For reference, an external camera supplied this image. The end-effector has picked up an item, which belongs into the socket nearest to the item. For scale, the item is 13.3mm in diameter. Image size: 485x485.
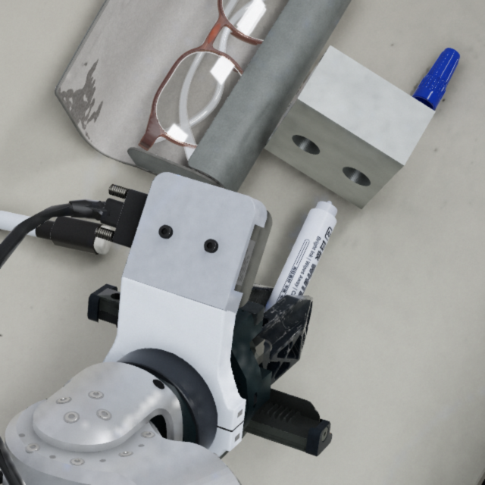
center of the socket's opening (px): (356, 176)
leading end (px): (330, 201)
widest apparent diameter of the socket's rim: 32 px
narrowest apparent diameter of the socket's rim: 12 px
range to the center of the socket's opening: 83.5 cm
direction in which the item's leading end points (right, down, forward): [0.40, -0.84, 0.36]
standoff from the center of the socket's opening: 19.8 mm
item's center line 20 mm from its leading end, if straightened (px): (309, 236)
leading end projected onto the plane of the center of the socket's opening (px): (350, 166)

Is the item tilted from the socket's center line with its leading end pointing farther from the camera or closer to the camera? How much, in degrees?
2.0° farther

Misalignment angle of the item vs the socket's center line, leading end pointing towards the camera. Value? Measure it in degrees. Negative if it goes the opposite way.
-2.0

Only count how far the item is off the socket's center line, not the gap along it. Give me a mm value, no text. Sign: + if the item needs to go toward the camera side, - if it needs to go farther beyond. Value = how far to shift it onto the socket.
-6.3

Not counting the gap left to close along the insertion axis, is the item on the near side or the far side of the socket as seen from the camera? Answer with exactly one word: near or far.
near

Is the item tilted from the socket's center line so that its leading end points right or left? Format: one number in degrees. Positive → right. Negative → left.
-5.4

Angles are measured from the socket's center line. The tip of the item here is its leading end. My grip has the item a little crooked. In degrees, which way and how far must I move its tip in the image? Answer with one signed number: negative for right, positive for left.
-5.4°

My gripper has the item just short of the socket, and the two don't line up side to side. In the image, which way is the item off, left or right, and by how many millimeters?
Left, 4.6 mm

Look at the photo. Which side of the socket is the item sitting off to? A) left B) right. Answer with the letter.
A
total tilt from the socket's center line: 5.7°
